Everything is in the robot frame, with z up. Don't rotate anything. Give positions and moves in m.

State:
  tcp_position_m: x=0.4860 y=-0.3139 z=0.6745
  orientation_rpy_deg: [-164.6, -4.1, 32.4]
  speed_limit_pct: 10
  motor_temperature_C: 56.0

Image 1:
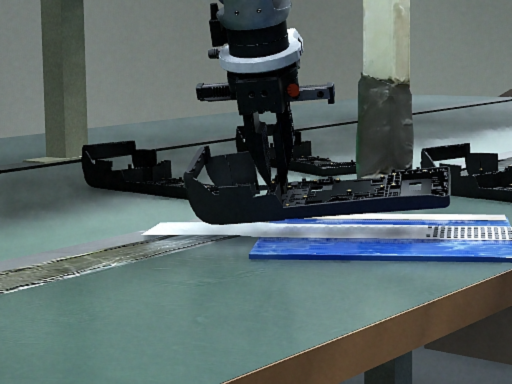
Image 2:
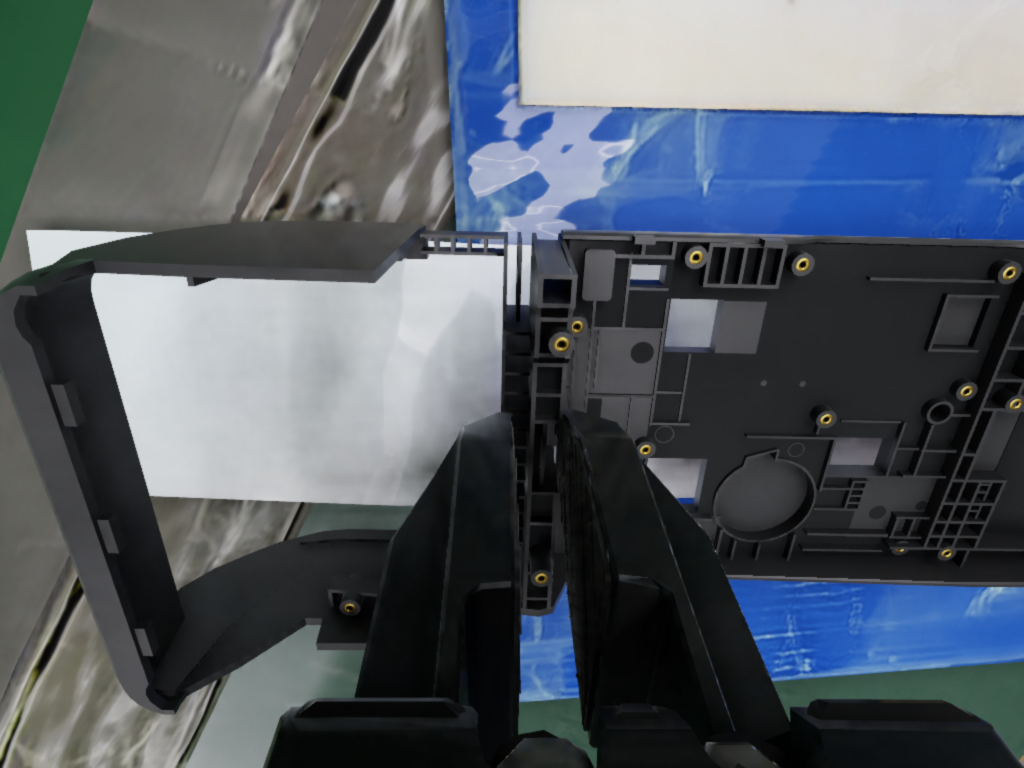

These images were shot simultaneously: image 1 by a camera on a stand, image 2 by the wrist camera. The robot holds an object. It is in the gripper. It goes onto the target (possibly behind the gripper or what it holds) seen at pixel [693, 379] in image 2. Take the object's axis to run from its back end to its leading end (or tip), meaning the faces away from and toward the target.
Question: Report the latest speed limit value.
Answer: 10%

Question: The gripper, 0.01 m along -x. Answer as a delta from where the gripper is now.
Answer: x=-0.0100 y=0.0000 z=0.0000

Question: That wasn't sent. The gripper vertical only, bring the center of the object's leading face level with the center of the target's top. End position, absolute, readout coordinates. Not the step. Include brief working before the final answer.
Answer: Now at x=0.4860 y=-0.3139 z=0.6745
Move by x=0.0000 y=0.0000 z=-0.0250
x: 0.4860 + 0.0000 = 0.4860
y: -0.3139 + 0.0000 = -0.3139
z: 0.6745 - 0.0250 = 0.6495
So: x=0.4860 y=-0.3139 z=0.6495
